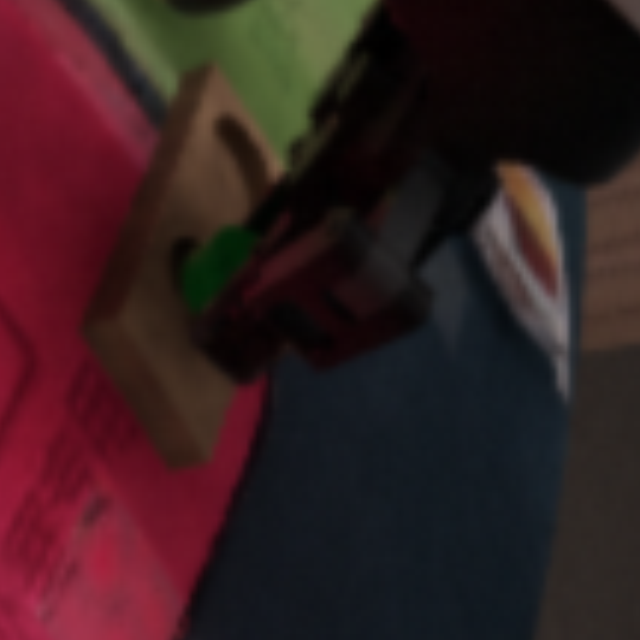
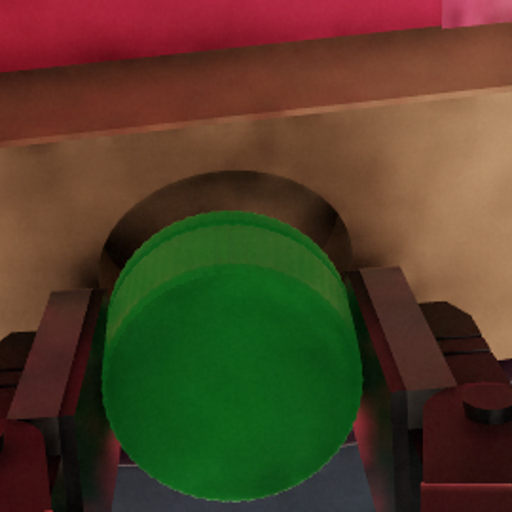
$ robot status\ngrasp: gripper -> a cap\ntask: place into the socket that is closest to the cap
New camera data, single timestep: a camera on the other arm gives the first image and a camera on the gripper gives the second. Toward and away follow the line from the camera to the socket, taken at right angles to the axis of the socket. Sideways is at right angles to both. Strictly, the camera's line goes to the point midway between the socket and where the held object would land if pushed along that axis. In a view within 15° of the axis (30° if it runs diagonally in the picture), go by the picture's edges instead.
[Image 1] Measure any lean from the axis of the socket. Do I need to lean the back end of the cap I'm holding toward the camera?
No.

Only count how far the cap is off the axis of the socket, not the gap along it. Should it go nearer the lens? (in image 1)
Yes

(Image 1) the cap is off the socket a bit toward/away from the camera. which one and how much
away, 1.4 mm

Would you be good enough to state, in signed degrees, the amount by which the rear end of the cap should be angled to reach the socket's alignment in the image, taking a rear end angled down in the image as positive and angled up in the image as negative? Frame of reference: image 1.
+16°

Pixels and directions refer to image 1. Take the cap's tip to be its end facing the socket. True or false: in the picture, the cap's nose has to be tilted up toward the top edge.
True

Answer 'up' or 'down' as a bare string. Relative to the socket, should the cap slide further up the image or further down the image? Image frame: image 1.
up

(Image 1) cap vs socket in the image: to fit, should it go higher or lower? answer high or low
high
